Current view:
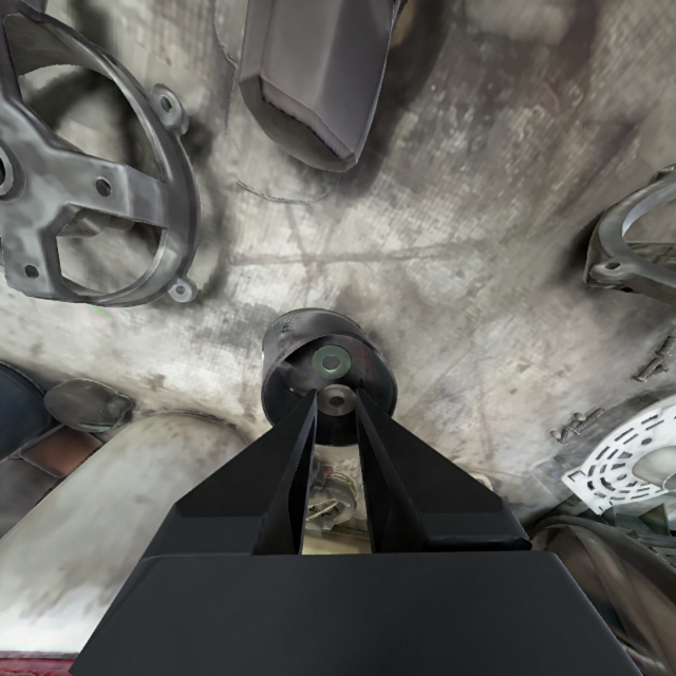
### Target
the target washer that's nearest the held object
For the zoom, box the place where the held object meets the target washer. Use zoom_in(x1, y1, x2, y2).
zoom_in(270, 300, 400, 430)
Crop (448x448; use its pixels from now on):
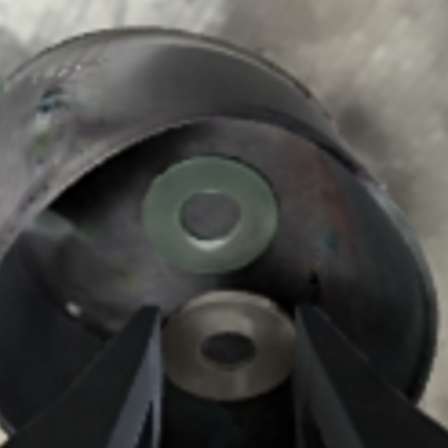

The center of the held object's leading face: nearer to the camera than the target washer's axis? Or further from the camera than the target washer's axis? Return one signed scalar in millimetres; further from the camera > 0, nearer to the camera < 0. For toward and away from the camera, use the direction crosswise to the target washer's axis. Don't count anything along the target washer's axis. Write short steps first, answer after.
Leading end at [227, 343], target washer at [211, 218]
Gap along the axis ≈ 23.5 mm
Pushed straight on, it lands at [224, 259]
Its miss has a component of 41.4 px further from the camera
Scale that way ≈ 4.32 px/mm
Offset = 41.4 / 4.32 = 9.6 mm
Answer: +9.6

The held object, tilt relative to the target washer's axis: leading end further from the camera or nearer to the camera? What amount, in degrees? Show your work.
If it were straight, the held object would be seen about 42° from end-on
It's seen about 48° from end-on
Its back end leans 48 - 42 = 6° further from the camera, so its leading end points nearer to the camera
Answer: nearer, 6°

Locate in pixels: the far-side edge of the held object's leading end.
[228, 390]

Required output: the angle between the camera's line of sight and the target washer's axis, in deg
32°

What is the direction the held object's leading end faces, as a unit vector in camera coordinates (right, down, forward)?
[-0.02, -0.51, 0.86]

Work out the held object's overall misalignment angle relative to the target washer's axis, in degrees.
5°

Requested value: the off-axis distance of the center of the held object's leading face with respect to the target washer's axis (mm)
9.9 mm
